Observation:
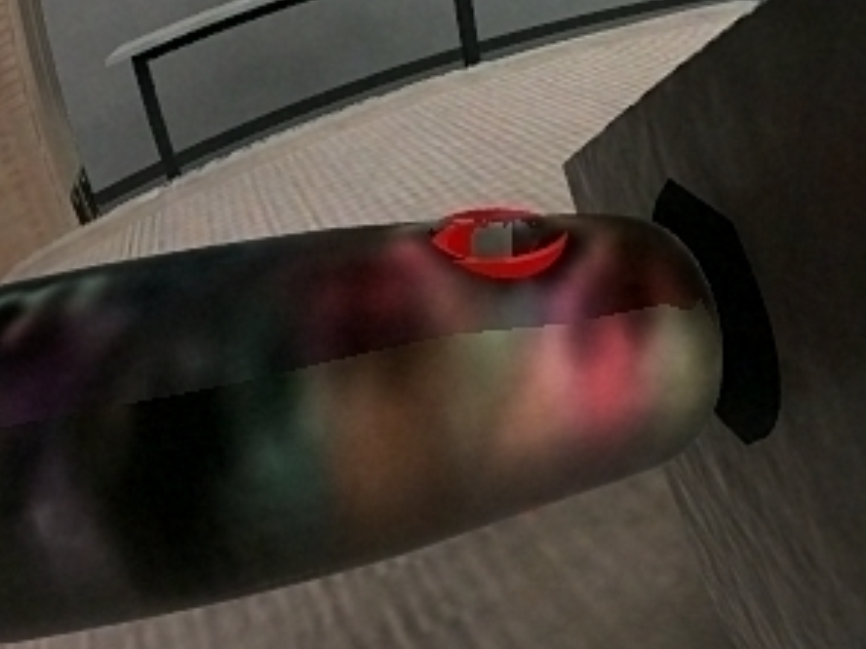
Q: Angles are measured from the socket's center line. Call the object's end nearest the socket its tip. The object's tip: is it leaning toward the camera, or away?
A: away
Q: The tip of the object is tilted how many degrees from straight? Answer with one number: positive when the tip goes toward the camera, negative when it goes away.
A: -8.5°
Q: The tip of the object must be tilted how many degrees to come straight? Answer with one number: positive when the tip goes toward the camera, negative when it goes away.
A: +8.5°
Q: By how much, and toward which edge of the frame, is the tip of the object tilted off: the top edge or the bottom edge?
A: 6.6° toward the bottom edge
